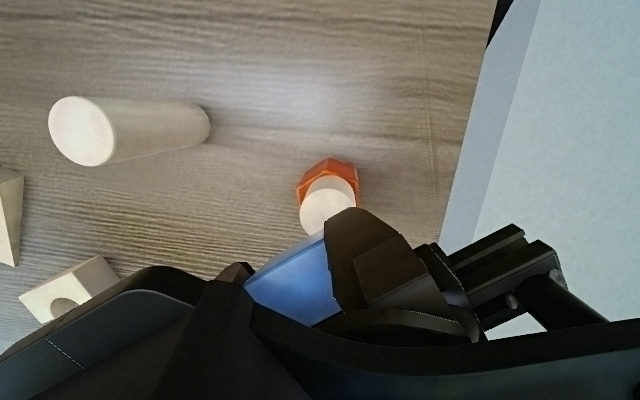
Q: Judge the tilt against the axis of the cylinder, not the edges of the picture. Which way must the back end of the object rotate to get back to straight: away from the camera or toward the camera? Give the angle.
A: Away from the camera, 14°
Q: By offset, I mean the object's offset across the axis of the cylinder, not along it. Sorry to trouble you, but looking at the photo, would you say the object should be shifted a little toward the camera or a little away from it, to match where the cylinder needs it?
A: toward
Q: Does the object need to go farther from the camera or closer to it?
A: Closer to the camera, by 8.9 mm.
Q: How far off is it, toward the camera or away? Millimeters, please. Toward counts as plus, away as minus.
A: -8.9 mm
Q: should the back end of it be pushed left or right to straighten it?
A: right
